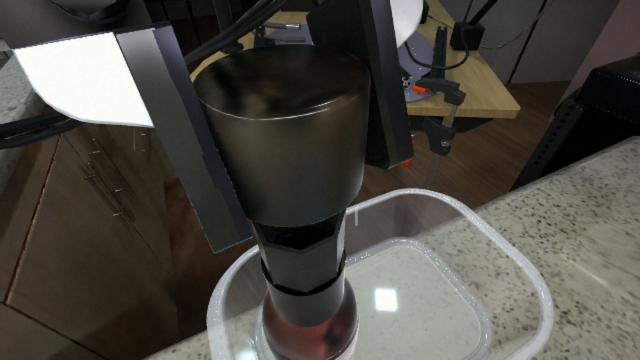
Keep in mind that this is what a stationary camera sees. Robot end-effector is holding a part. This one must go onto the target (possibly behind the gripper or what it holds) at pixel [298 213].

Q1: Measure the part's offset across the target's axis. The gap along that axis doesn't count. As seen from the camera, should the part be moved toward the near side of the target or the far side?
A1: far

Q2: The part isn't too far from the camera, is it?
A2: No, it isn't.

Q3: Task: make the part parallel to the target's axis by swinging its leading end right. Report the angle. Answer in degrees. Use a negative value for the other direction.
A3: -1.0

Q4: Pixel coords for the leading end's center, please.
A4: (294, 173)

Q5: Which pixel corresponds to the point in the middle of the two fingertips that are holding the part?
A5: (306, 192)

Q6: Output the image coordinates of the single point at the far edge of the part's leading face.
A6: (289, 135)

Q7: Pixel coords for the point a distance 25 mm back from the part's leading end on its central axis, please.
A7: (280, 73)

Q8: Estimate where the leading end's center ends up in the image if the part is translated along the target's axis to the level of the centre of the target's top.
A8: (299, 221)
